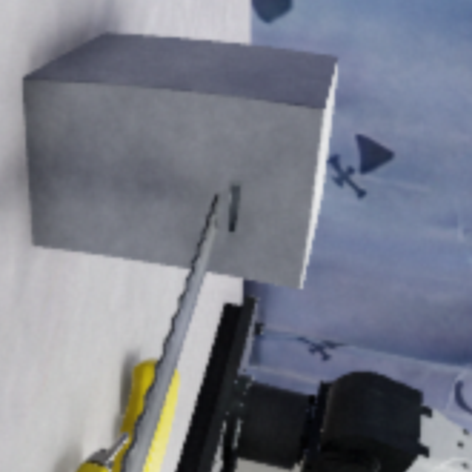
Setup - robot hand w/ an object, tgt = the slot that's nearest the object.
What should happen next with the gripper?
Swing the object's rear end 4° left, pivoting on its leading end. Move the object 2.8 mm right. Then slide it straight in.
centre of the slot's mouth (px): x=232, y=208
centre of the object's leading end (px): x=219, y=207
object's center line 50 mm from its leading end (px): x=180, y=326
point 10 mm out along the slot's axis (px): x=224, y=226
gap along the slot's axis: 2.1 mm
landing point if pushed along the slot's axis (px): x=221, y=203
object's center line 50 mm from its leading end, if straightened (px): x=159, y=321
